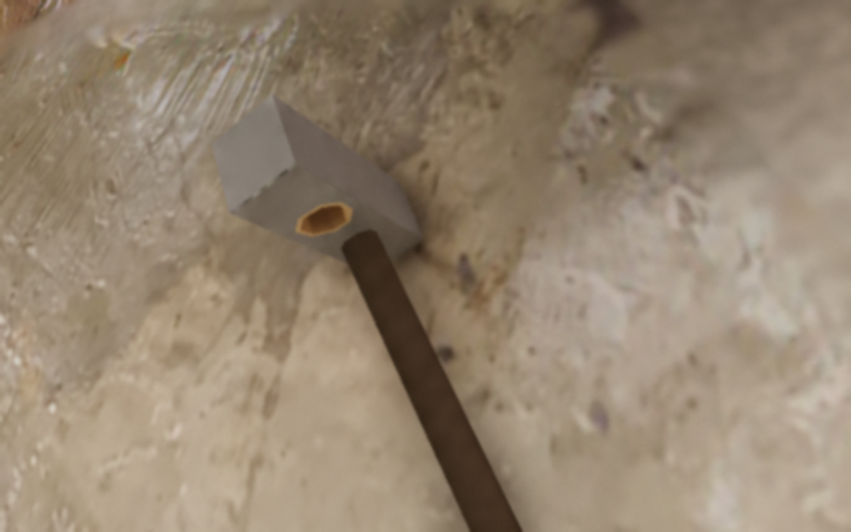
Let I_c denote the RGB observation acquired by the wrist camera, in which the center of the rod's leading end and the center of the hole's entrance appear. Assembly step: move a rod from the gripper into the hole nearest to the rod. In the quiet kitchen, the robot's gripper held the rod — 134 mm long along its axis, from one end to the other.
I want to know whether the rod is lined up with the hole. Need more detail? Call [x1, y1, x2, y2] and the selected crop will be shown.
[250, 170, 440, 360]
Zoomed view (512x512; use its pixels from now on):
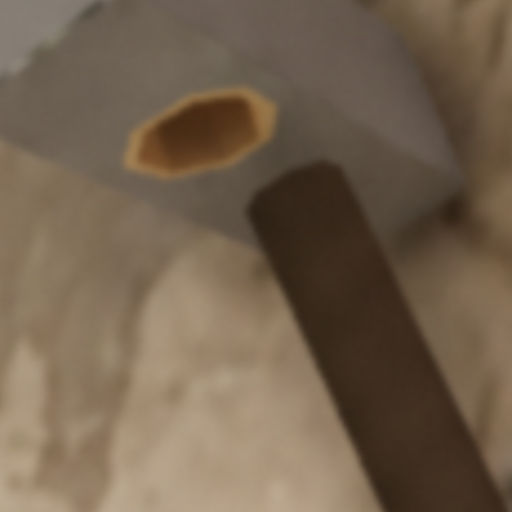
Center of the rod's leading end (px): (293, 188)
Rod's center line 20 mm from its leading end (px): (366, 342)
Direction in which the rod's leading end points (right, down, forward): [-0.43, -0.85, 0.31]
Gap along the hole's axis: 9.1 mm
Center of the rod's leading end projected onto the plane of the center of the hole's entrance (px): (269, 124)

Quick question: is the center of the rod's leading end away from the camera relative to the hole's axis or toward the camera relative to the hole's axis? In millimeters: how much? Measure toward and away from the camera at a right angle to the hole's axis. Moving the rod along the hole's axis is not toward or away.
Away, 2.3 mm

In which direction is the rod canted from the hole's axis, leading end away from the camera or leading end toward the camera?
Toward

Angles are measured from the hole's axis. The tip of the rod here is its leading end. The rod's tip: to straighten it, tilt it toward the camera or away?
Away, by 8.1°.

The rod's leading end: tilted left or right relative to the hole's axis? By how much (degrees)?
Left, 4.6°
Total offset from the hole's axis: 8.1 mm
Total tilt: 9.4°
